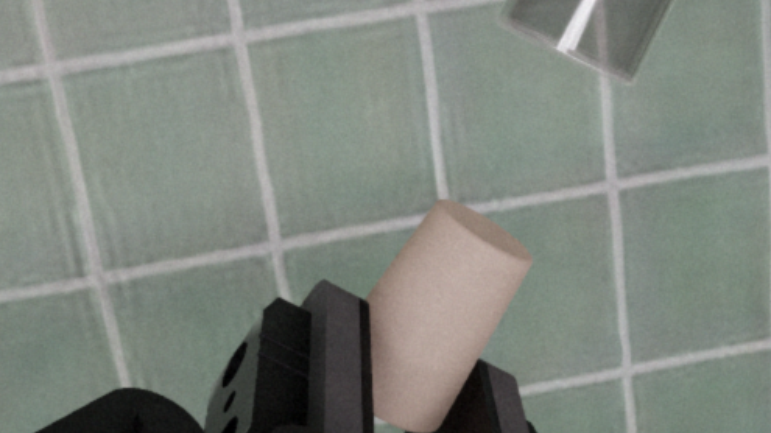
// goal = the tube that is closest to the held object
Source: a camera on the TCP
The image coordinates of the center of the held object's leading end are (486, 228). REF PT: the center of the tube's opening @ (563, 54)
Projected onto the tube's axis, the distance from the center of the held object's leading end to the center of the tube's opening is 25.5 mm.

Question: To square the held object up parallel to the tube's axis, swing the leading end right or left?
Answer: Left

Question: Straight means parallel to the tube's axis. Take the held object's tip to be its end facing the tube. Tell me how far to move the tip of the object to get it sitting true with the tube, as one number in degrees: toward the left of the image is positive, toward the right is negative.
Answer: 7°

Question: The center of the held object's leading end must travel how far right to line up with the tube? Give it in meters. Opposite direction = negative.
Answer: -0.0008

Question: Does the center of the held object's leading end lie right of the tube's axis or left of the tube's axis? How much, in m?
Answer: 0.0008 m right

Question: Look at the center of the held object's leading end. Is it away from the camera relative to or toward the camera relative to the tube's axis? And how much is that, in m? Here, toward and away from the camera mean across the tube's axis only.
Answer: Can't tell exactly from this view: probably between 0.0120 m toward and 0.0080 m away. A closer look or another angle would help.
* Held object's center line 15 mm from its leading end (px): (428, 318)
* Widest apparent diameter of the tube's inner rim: 135 px
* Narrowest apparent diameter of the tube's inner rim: 5 px
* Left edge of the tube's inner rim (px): (502, 25)
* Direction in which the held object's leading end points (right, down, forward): [0.52, -0.83, -0.21]
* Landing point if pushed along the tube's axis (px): (569, 56)
